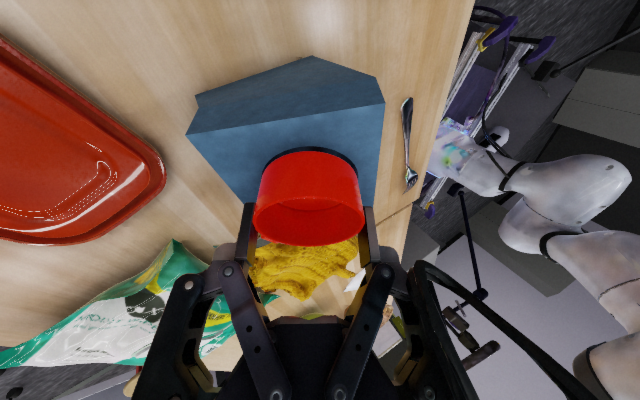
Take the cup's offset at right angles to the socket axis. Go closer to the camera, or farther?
Farther.

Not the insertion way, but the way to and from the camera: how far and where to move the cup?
4.1 mm farther from the camera
